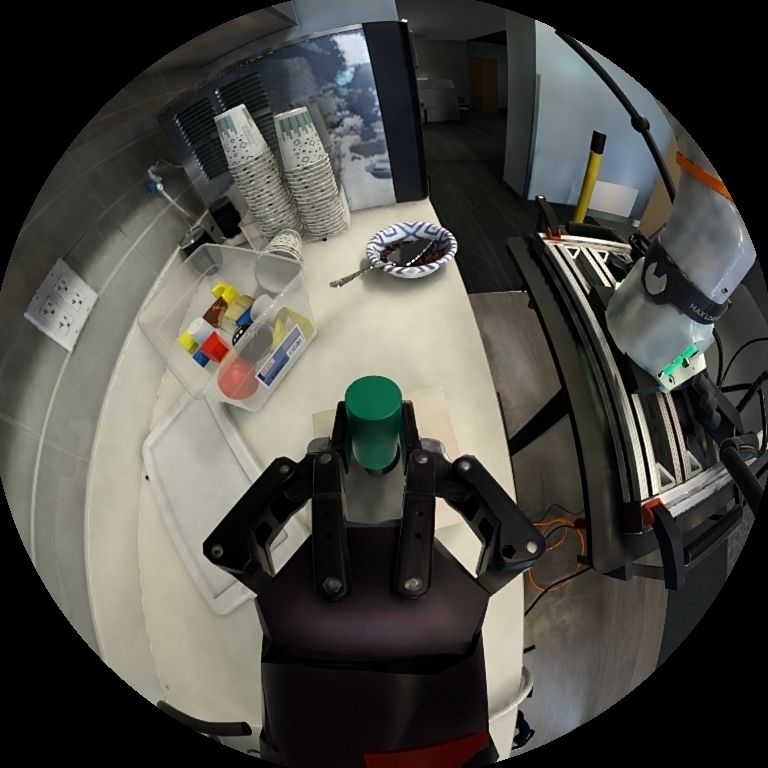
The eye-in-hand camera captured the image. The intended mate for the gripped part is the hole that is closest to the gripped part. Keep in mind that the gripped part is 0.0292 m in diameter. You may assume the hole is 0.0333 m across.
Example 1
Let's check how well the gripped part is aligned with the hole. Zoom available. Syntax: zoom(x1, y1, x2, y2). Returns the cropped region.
zoom(320, 380, 450, 510)
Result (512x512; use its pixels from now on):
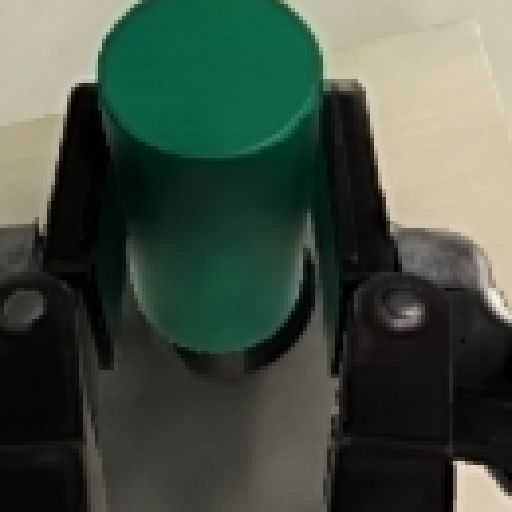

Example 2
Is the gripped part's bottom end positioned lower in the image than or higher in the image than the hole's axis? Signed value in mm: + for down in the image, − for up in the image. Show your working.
Bottom at [217, 277], hole at [225, 287]
Gap along the axis ≈ 8.0 mm
Pushed straight in, it lands at [225, 286]
Its miss has a component of 0.2 px up in the image
Scale that way ≈ 5.34 px/mm
Offset = 0.2 / 5.34 = 0.0 mm
Answer: 0.0

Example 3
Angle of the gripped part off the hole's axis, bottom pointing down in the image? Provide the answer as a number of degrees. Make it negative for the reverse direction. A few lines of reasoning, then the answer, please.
Bottom at [217, 277]
50 mm back along its center line: [211, 114]
If it were straight, that would be at [147, 197]
The difference has a component of 86.4 px up in the image
At about 7.09 px/mm, that's 86.4 / 7.09 = 12.2 mm
Its upper end leans asin(12.2 / 50) = 14° that way, so its bottom points down in the image
Answer: 14

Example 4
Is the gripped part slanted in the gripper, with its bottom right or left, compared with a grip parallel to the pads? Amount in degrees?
0 degrees
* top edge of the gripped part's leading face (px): [218, 205]
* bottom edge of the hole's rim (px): [224, 377]
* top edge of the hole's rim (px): [226, 199]
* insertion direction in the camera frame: [0.15, 0.44, 0.89]
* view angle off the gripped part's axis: 26 degrees
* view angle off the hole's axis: 15 degrees
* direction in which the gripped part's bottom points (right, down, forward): [-0.01, 0.65, 0.76]
